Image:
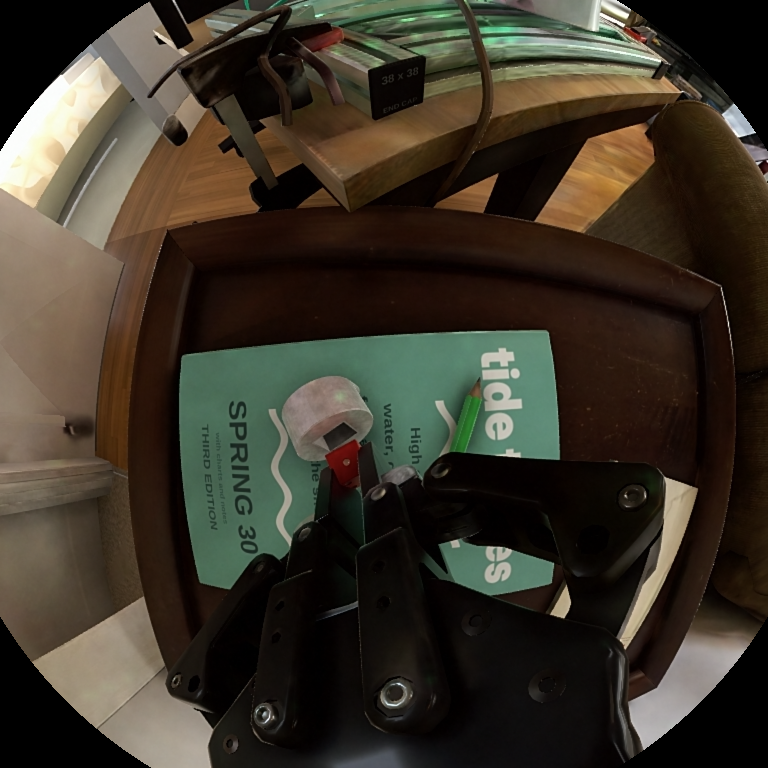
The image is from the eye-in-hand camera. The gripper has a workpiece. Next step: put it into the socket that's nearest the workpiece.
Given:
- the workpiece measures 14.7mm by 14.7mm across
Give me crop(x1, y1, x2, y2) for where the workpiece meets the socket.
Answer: crop(280, 380, 380, 480)
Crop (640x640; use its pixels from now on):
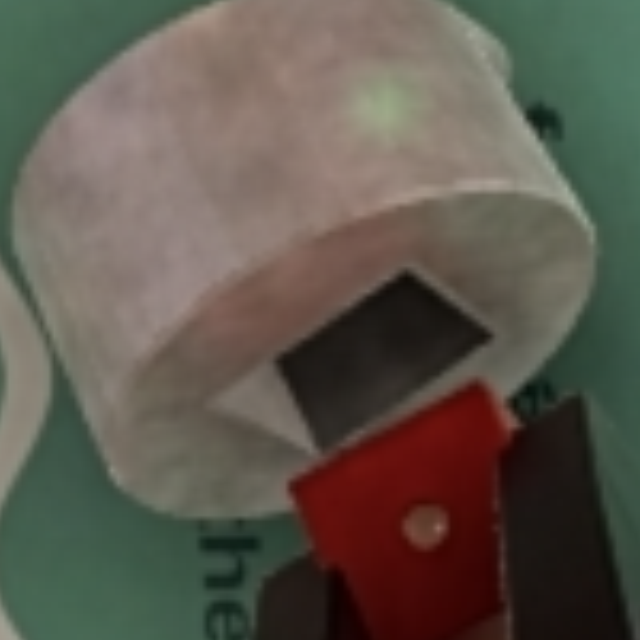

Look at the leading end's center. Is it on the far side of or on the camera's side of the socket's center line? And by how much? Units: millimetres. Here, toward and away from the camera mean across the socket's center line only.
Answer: 2.1 mm to the far side

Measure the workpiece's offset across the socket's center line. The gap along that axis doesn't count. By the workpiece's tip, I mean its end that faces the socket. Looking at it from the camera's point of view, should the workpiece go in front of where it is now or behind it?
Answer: front

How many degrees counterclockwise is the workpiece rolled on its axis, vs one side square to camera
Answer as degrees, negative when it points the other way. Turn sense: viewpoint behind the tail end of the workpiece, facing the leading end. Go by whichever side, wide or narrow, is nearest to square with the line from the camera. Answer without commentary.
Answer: +10

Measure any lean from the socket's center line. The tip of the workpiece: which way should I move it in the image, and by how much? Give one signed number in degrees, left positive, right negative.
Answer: 3°

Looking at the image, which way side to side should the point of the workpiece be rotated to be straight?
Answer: Left

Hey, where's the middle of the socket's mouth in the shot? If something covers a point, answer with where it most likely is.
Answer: [360, 368]

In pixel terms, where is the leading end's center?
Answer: [416, 461]

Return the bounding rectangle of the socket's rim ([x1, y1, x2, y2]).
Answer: [214, 267, 496, 457]

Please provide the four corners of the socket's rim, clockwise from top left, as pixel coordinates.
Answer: [214, 401], [406, 267], [496, 336], [320, 457]

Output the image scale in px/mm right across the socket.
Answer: 14.5

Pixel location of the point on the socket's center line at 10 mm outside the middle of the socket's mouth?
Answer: [425, 486]

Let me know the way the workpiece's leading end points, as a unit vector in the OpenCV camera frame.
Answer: [-0.44, -0.73, 0.53]

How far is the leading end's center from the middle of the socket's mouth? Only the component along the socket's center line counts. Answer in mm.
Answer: 7.2 mm

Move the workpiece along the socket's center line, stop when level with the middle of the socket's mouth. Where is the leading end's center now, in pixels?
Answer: [371, 377]

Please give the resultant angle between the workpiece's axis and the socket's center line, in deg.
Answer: 3
